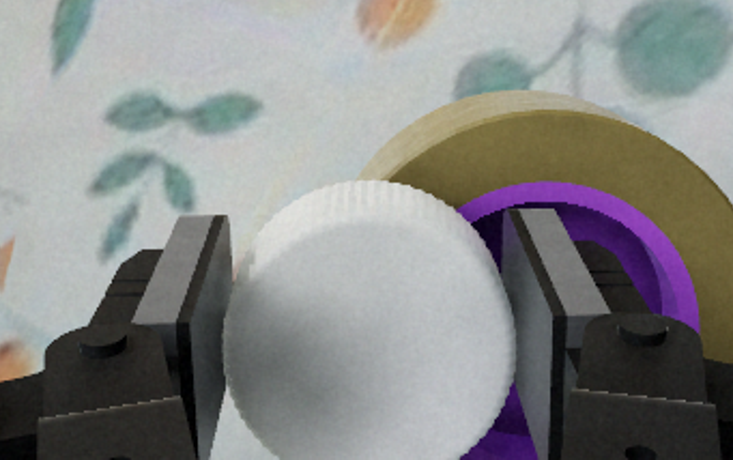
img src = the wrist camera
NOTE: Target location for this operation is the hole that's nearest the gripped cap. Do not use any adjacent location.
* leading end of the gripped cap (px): [367, 310]
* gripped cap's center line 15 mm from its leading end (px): [369, 351]
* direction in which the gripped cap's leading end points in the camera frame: [-0.01, -0.19, 0.98]
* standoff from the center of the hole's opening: 2.6 mm
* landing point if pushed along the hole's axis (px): [367, 305]

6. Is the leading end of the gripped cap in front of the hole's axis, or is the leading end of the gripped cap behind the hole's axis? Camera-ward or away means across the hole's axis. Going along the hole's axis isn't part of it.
in front

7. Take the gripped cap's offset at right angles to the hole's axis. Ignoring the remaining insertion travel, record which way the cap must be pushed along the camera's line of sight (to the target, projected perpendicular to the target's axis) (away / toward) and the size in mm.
Away, 11.1 mm

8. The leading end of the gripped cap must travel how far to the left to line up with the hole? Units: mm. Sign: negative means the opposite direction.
-25.0

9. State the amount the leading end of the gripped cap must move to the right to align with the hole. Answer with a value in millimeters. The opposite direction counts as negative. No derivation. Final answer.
25.0

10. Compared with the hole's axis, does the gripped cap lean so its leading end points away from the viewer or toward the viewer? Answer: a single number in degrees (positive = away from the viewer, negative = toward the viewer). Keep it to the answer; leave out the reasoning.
-4

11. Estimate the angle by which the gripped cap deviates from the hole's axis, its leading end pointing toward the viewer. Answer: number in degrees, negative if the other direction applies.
4
